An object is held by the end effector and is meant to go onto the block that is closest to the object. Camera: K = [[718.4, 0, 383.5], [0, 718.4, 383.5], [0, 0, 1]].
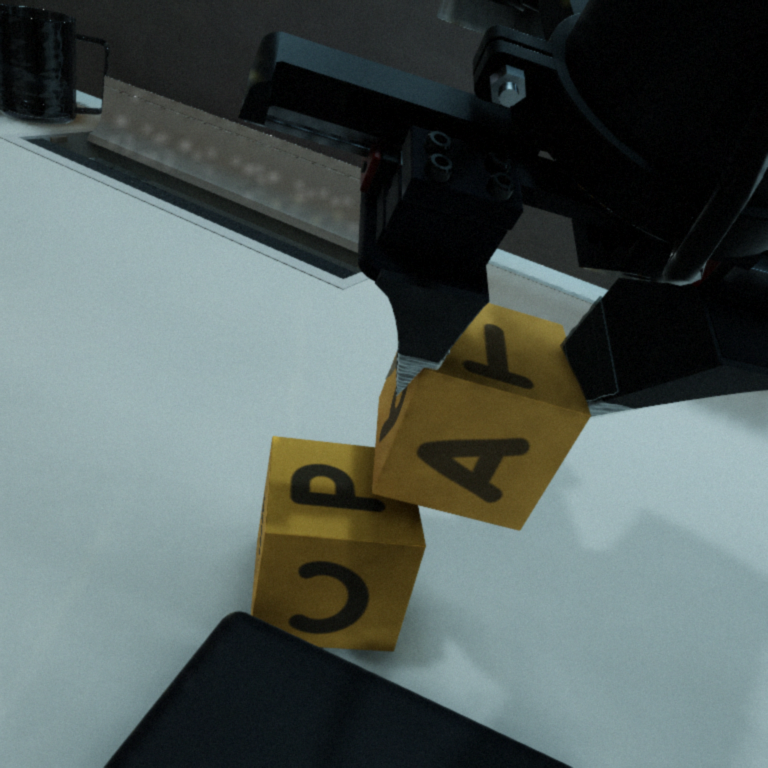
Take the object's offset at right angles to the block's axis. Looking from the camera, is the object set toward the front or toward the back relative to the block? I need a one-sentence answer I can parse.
It is set toward the back.
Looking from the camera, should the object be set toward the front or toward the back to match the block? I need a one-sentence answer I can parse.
It should be set toward the front.
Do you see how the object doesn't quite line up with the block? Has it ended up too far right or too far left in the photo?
It's ended up too far right.
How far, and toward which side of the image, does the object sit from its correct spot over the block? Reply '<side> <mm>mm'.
right 30.4mm
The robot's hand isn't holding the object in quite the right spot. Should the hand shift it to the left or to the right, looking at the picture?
It should shift it to the left.
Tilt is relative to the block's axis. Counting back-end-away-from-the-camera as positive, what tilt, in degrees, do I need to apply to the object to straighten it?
5 degrees
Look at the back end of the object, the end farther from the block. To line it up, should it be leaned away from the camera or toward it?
Away
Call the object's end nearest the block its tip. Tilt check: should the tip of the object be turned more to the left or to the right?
right
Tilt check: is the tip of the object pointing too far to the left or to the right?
left
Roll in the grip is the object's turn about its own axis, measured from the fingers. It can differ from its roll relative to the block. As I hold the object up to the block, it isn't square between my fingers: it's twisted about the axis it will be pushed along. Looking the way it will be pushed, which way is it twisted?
Clockwise
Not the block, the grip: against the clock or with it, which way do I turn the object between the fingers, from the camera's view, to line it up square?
against
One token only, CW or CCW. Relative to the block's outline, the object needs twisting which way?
CCW
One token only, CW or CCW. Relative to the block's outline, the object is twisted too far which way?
CW
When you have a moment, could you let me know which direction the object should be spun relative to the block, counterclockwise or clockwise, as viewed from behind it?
Counterclockwise
